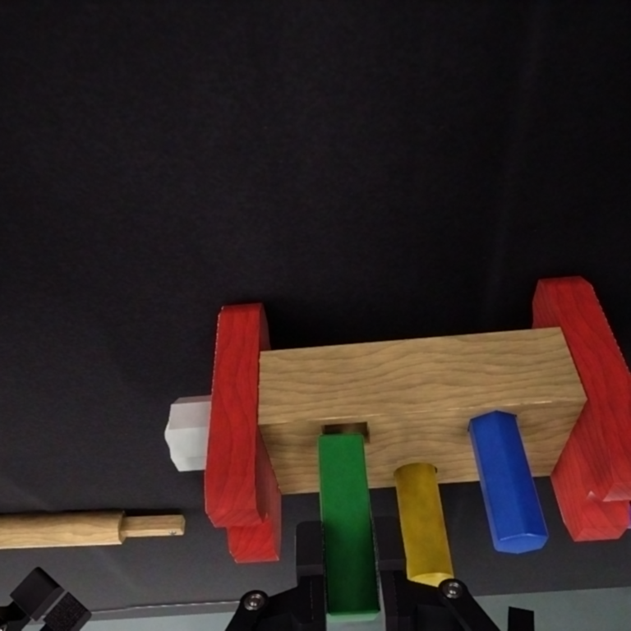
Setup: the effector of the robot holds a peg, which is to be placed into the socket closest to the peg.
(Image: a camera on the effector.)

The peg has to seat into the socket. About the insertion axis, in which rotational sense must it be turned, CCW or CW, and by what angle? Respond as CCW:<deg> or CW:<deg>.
CCW:5
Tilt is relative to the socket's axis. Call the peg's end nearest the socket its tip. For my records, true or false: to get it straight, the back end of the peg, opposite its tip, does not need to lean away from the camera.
True
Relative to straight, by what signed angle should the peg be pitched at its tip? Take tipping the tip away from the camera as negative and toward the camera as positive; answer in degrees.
-6°
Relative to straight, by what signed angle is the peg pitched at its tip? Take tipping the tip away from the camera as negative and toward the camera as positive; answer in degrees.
+6°
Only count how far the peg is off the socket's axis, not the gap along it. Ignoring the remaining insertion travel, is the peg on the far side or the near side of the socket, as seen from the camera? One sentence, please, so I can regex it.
It is on the near side.
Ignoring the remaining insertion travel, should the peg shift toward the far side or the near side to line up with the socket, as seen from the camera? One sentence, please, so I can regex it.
It should shift toward the far side.
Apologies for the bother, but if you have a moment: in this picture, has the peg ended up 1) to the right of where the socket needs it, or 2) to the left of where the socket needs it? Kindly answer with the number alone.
2
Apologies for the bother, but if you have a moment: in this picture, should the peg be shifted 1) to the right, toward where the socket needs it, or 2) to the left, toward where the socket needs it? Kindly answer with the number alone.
1
